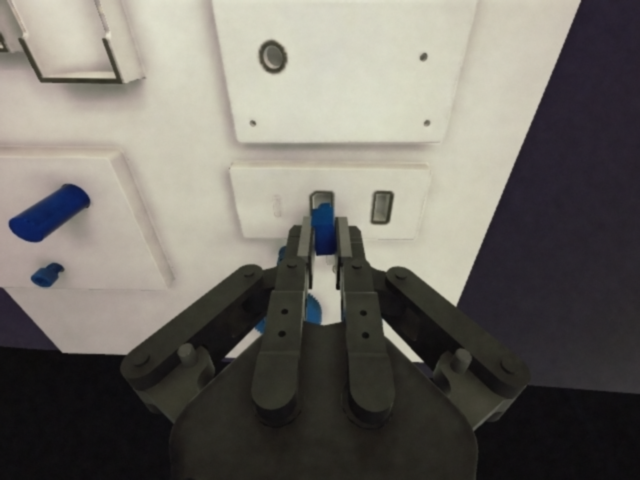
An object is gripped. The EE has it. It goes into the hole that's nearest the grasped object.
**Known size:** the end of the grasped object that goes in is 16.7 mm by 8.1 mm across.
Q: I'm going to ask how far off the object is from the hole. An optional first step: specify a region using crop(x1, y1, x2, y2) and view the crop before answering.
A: crop(270, 190, 370, 290)
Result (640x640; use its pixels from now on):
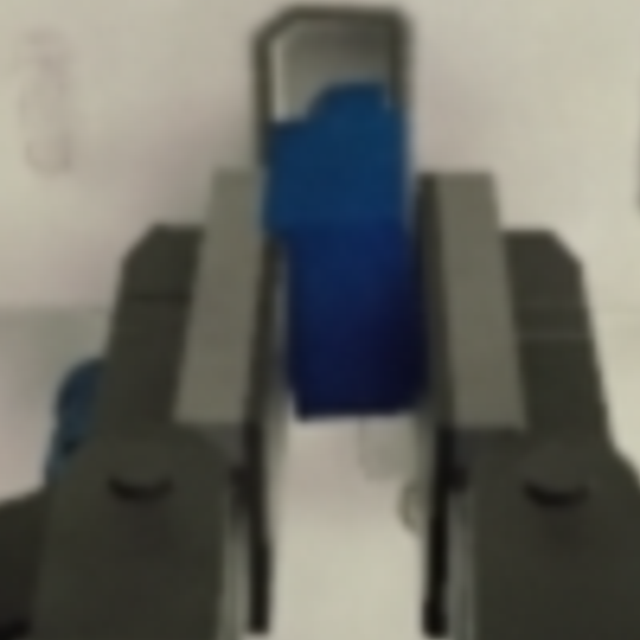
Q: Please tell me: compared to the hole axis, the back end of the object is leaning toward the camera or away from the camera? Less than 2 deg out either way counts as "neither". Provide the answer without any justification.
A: neither
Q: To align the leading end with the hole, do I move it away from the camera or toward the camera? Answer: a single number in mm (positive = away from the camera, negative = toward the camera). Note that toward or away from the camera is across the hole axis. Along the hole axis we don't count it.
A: -2.1
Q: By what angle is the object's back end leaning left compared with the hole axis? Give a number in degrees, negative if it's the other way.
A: 0
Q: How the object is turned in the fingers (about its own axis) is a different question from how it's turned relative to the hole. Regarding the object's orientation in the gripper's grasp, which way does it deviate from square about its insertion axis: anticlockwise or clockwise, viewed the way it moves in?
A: Anticlockwise
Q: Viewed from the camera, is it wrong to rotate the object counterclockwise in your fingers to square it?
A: Yes
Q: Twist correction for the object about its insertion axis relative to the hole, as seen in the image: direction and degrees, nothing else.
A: clockwise 7°
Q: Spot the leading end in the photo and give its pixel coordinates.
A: (354, 159)
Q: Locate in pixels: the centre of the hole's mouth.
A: (331, 113)
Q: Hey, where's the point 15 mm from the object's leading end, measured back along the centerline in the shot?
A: (351, 249)
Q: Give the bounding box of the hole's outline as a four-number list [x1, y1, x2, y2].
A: [271, 21, 390, 200]
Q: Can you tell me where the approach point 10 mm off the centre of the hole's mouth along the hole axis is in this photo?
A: (328, 168)
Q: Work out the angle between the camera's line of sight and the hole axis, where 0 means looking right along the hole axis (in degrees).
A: 31
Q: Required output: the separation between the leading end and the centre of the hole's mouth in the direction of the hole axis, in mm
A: 4.8
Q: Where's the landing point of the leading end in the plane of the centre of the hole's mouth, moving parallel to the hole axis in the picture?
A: (355, 133)
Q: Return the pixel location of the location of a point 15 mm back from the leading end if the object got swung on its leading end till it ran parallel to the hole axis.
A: (352, 248)
